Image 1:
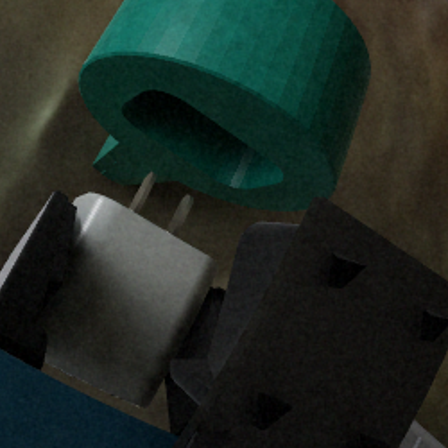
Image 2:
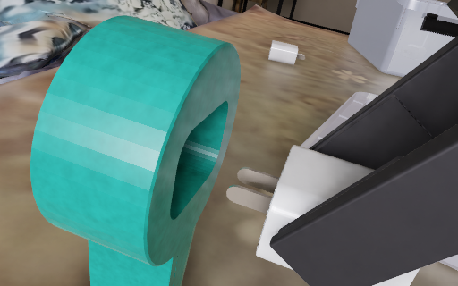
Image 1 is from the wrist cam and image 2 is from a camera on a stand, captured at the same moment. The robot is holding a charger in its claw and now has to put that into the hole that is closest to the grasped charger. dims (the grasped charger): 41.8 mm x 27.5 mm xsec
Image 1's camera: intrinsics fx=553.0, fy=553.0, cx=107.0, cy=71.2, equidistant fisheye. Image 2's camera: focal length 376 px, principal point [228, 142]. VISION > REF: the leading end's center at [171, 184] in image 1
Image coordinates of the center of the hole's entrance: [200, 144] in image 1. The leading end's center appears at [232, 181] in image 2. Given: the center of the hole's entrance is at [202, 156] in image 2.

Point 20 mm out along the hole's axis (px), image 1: [170, 206]
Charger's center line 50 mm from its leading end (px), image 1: [86, 343]
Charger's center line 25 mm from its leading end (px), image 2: [301, 204]
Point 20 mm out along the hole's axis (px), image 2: [256, 174]
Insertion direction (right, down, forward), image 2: [-0.93, -0.31, 0.19]
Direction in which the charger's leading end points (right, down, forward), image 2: [-0.93, -0.30, 0.19]
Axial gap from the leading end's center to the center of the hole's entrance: 12.7 mm
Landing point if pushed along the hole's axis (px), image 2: [199, 169]
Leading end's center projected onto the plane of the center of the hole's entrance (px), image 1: [190, 146]
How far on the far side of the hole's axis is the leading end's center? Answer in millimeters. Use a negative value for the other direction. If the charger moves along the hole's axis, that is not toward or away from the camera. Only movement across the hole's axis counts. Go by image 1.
5.0
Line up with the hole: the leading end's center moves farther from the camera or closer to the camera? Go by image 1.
Closer
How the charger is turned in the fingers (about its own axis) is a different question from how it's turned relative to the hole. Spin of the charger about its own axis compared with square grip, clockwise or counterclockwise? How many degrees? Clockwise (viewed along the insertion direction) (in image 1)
Clockwise, 1 degree
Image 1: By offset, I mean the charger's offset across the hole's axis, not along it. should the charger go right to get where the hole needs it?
yes
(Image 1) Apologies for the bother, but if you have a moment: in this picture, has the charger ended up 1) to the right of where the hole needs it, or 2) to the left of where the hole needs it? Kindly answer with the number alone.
2
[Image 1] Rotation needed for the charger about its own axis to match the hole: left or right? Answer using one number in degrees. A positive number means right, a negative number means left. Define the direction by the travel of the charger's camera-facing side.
2
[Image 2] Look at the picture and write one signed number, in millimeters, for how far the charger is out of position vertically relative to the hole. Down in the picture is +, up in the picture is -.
+4.9 mm
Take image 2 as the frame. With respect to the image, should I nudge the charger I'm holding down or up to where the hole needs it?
up
